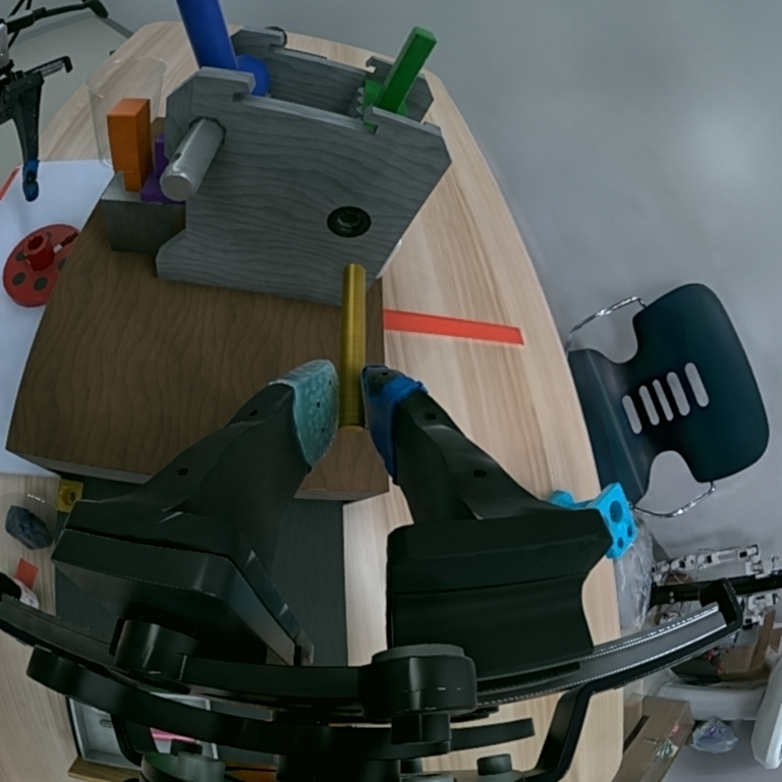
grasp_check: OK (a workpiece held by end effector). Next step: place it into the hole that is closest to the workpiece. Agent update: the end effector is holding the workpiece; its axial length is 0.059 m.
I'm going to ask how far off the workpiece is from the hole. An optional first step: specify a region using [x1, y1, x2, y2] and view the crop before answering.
[290, 170, 460, 340]
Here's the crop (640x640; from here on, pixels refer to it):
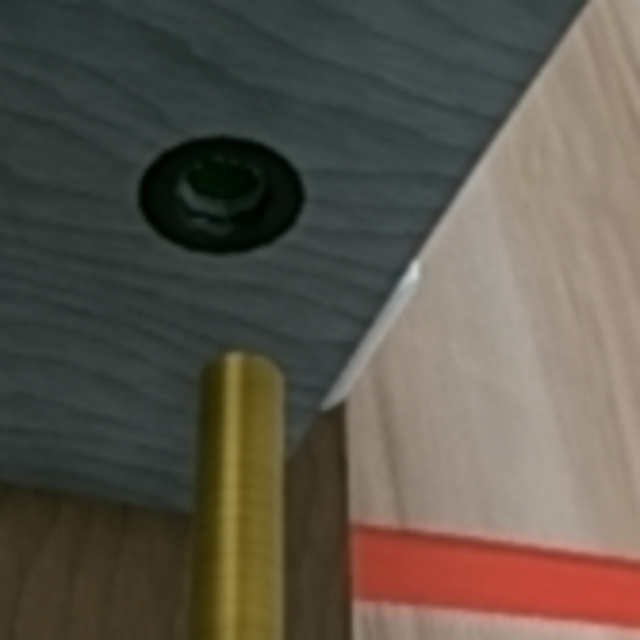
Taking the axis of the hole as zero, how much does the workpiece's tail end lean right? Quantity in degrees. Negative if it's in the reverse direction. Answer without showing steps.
1
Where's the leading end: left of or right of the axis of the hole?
Right
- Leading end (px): [240, 376]
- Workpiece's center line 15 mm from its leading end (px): [237, 501]
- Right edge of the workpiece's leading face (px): [282, 377]
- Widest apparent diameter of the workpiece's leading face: 83 px
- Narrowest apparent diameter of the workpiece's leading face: 53 px
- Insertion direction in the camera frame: [-0.02, -0.93, 0.38]
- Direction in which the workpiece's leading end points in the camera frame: [-0.03, -0.93, 0.38]
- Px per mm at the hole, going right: 9.3
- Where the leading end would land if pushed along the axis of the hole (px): [250, 196]
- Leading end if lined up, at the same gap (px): [209, 376]
